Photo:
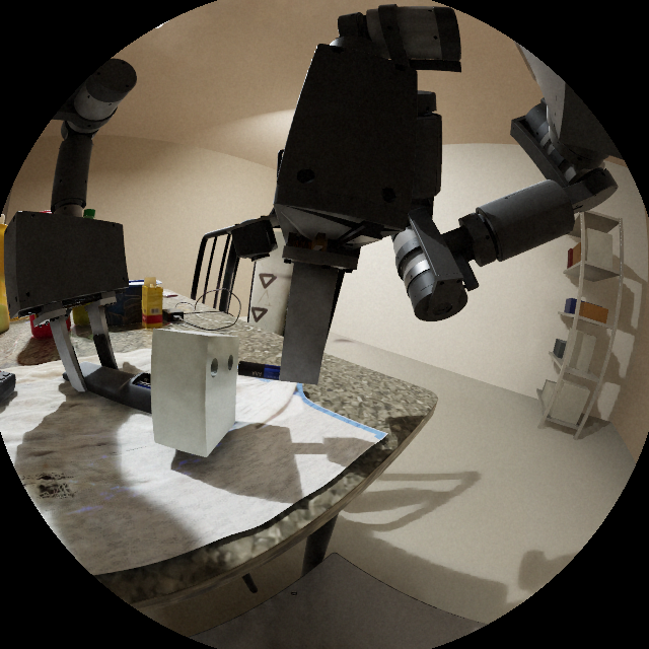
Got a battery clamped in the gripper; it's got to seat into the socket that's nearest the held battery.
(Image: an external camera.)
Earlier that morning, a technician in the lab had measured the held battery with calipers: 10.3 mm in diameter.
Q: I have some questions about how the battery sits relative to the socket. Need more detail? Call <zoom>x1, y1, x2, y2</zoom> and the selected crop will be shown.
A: <zoom>180, 320, 290, 430</zoom>
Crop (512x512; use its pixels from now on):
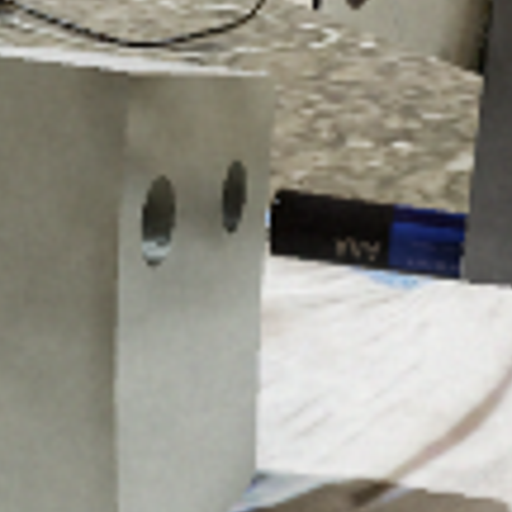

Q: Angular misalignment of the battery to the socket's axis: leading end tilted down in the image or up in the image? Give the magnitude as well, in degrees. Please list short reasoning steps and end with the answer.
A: Leading end at (271, 221)
20 mm back along its center line: (405, 240)
If it were straight, that would be at (403, 237)
The difference has a component of 2.7 px down in the image
At about 6.84 px/mm, that's 2.7 / 6.84 = 0.4 mm
Its rear end leans asin(0.4 / 20) = 1° that way, so its leading end points up in the image
Answer: up, 1 deg
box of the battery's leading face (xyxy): [264, 186, 278, 255]
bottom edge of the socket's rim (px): (230, 234)
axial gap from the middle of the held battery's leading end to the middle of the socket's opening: 6.9 mm
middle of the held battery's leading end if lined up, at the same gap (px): (277, 202)
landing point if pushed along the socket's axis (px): (227, 215)
